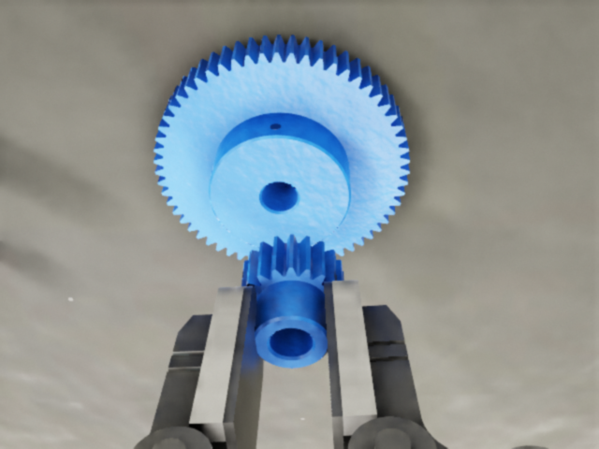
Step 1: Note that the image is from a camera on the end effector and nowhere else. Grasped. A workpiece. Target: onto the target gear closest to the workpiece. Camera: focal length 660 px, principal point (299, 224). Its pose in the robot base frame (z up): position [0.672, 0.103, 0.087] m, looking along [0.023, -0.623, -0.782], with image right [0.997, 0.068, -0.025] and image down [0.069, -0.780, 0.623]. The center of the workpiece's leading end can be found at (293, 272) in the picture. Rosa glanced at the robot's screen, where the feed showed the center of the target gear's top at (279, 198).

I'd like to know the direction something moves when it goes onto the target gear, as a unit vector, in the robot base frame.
[0.00, 0.00, -1.00]

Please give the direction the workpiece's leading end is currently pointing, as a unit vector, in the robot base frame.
[-0.01, 0.01, -1.00]

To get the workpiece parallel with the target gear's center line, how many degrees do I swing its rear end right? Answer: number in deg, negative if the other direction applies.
-1

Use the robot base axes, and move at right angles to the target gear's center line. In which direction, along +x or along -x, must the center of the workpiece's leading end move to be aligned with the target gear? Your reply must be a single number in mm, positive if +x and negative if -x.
-4

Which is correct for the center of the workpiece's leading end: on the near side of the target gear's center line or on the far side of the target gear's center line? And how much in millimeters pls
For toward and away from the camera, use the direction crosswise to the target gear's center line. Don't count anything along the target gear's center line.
7 mm to the far side

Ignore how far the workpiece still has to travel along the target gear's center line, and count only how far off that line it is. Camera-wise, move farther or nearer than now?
Nearer

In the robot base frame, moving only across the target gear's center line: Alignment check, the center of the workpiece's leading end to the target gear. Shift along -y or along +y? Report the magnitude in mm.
7 mm +y
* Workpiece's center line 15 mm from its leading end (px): (291, 324)
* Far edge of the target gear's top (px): (276, 252)
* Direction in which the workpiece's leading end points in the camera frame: [0.01, -0.63, 0.78]
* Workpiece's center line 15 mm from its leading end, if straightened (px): (290, 324)
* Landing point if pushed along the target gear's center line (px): (295, 224)
